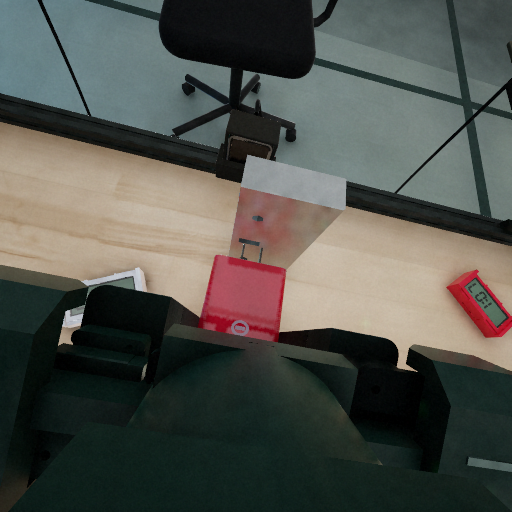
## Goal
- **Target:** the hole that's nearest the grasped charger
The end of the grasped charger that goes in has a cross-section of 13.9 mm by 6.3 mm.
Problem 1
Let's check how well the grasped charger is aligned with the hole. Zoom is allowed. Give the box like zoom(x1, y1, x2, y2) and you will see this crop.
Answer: zoom(200, 220, 300, 320)
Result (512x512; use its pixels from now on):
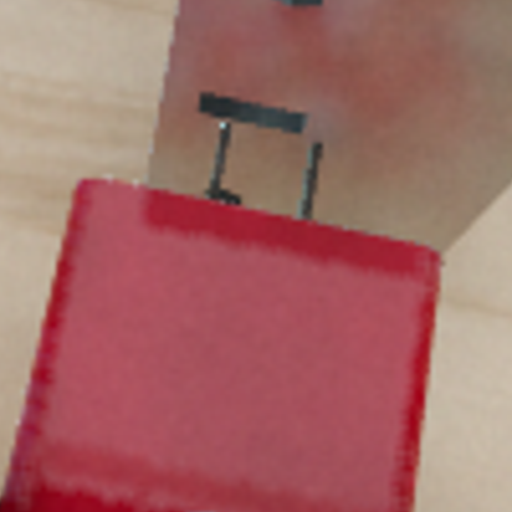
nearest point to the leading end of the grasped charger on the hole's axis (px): [252, 116]
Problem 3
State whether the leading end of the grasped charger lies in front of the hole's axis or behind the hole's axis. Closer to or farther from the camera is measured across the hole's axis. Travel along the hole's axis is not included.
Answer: behind
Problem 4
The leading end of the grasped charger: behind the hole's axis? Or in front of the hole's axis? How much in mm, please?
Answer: 6.1 mm behind
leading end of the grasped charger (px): [270, 137]
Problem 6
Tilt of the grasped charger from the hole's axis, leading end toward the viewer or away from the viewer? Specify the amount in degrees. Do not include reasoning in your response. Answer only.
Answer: 2° away
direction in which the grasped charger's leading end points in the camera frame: [0.16, -0.91, 0.39]
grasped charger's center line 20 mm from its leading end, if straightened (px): [247, 273]
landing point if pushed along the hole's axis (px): [271, 135]
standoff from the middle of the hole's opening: 0.4 mm
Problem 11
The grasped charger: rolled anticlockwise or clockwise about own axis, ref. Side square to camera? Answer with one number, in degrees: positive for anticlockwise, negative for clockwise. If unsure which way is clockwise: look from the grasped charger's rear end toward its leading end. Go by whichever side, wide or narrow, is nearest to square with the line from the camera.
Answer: -4
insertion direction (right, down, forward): [0.15, -0.92, 0.36]
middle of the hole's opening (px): [252, 113]
